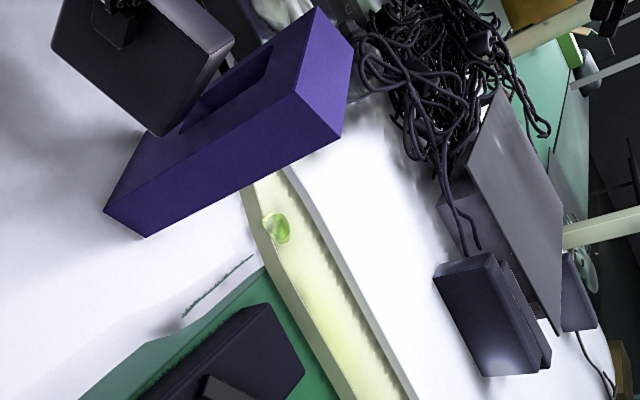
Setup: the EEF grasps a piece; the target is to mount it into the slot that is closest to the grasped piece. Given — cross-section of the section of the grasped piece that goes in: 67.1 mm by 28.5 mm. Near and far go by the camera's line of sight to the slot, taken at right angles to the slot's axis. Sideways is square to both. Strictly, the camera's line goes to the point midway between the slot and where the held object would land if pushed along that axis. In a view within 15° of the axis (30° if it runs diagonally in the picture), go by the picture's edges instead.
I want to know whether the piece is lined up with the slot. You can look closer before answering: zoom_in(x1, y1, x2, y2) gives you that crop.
zoom_in(90, 0, 350, 260)
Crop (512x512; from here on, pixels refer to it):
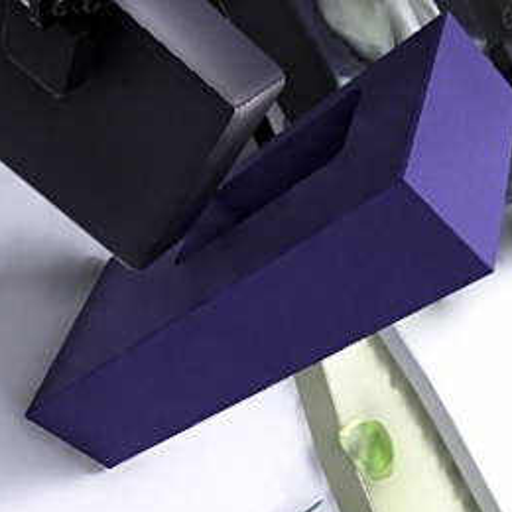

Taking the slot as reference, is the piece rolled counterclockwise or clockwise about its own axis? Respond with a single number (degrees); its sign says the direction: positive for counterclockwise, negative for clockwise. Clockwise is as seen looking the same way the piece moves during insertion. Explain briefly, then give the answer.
Across its leading end, its midline runs from (165, 255) to (268, 94)
Matched to the slot, that would run from (166, 254) to (267, 95)
So it's rolled about 1° counterclockwise
Answer: 1

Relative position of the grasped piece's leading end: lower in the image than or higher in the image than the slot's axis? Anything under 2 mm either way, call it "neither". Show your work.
Leading end at (212, 182), slot at (264, 179)
Gap along the axis ≈ 13.5 mm
Pushed straight in, it lands at (250, 215)
Its miss has a component of 36.1 px down in the image
Scale that way ≈ 3.6 px/mm
Offset = 36.1 / 3.6 = 10.0 mm
Answer: lower

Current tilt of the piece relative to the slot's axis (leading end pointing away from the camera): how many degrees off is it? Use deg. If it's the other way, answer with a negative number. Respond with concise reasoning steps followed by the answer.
If it were straight, the piece would be seen about 76° from end-on
It's seen about 99° from end-on
Its tail end leans 99 - 76 = 23° away from the camera, so its leading end points towards the camera
Answer: -23

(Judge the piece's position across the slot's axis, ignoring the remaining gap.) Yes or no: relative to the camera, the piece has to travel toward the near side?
No

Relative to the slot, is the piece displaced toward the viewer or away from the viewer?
Toward the viewer

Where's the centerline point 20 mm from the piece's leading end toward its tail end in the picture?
(151, 129)

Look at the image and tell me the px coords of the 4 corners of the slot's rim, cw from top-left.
(204, 199), (365, 81), (340, 154), (170, 270)

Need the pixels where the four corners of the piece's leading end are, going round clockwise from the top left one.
(241, 113), (292, 77), (190, 235), (139, 277)

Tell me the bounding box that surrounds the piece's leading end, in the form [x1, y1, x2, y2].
[139, 77, 292, 277]

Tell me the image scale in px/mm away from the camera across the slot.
1.0

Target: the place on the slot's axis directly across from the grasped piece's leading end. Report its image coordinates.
(228, 146)
